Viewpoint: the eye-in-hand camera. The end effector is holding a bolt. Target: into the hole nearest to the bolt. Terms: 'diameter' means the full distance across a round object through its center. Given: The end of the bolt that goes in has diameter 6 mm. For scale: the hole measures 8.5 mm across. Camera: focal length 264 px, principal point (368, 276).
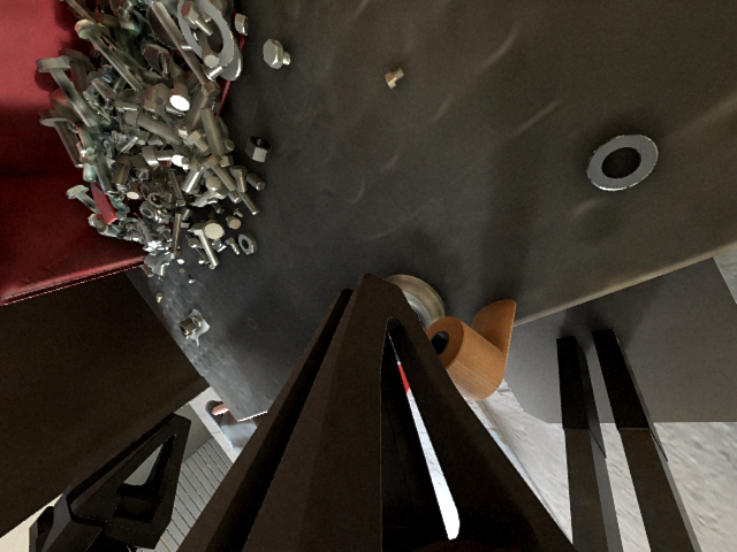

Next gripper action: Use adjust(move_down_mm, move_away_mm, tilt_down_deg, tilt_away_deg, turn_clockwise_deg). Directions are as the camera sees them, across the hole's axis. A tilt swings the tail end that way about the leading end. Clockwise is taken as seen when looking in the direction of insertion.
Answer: adjust(-0.2, 0.5, -3, 7, 0)
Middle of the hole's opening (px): (438, 343)
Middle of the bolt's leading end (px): (420, 331)
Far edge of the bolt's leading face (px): (416, 328)
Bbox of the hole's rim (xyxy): [429, 332, 447, 354]
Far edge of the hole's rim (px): (432, 339)
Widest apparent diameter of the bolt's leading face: 17 px
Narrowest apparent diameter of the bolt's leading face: 11 px
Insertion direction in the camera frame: [0.78, 0.56, 0.28]
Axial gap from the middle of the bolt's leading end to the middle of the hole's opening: 8.9 mm
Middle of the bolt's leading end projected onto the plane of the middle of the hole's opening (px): (438, 344)
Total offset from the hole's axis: 0.5 mm
